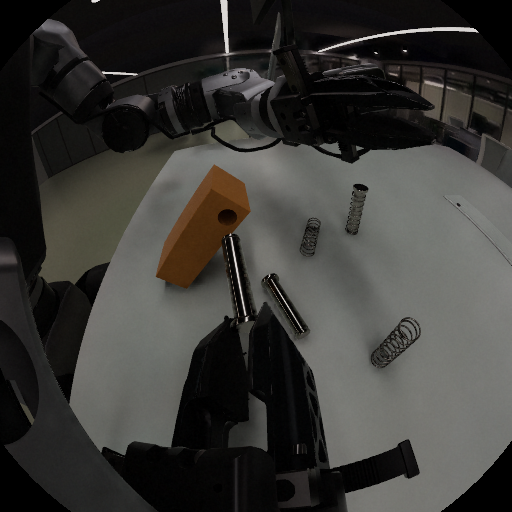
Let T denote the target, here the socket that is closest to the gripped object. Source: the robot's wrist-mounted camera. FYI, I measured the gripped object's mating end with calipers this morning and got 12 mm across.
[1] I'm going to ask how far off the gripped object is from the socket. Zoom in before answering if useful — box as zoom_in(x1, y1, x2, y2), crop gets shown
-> zoom_in(150, 180, 270, 300)
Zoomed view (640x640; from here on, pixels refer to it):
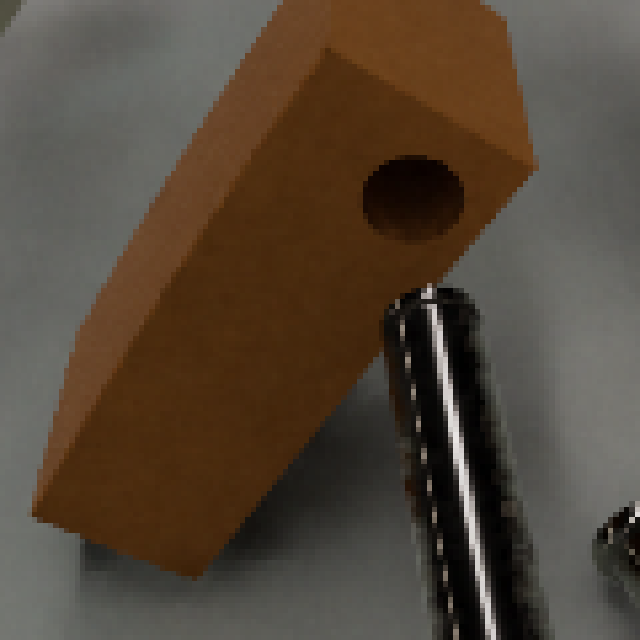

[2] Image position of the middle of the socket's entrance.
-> (412, 200)

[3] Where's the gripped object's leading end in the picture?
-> (430, 317)

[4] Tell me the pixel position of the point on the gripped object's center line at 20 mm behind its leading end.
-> (455, 453)

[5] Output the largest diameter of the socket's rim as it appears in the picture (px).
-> 104

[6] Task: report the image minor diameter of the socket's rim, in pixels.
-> 87

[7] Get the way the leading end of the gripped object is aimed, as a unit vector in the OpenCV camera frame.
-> [-0.21, -0.78, 0.59]

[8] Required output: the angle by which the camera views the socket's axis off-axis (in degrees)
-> 33

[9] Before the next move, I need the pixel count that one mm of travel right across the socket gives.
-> 7.5

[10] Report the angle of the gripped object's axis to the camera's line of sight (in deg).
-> 48

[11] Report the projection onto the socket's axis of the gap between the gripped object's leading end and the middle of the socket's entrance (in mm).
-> 22.9

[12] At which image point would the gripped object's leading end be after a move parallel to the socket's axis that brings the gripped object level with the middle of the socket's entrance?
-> (423, 211)

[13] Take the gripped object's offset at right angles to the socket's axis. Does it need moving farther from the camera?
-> No.

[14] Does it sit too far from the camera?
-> Yes.

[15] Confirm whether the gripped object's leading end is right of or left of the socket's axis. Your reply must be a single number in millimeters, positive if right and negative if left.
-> 1.3

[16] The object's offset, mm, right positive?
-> 1.3 mm

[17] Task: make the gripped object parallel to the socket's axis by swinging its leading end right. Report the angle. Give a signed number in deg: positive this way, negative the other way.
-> 5

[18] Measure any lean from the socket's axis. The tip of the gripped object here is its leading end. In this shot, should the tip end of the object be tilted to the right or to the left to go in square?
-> It should be tilted to the right.

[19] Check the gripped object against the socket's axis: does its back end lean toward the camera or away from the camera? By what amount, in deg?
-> 9° away

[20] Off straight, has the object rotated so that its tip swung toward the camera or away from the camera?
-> Toward the camera
